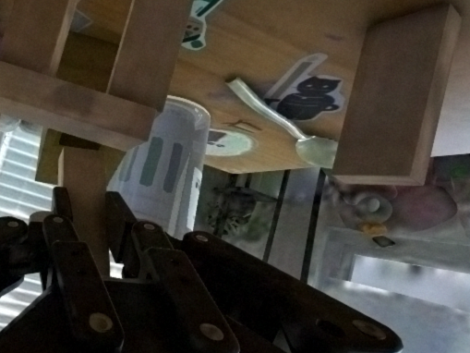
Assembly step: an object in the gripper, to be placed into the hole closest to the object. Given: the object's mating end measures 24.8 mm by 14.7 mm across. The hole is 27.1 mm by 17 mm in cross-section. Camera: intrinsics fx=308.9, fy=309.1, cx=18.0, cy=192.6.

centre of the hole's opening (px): (81, 139)
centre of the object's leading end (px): (81, 154)
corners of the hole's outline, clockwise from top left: (64, 125), (106, 133), (97, 151), (58, 144)
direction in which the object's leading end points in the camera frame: [0.08, -0.90, 0.42]
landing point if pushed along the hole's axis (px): (81, 134)
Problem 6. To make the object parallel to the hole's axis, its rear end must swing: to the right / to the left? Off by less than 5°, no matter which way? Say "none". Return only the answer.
none
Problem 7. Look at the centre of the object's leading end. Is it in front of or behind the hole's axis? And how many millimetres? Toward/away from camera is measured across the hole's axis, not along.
in front, 4.4 mm
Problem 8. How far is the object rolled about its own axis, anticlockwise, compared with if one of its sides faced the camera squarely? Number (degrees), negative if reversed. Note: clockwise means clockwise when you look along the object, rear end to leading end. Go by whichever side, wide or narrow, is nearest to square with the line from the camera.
-16
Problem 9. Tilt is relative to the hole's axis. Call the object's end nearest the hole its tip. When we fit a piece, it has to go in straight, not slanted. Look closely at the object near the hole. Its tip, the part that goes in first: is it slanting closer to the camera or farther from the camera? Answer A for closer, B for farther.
A
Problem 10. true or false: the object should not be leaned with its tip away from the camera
false
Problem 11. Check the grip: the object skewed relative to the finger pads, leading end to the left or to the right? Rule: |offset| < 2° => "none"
none
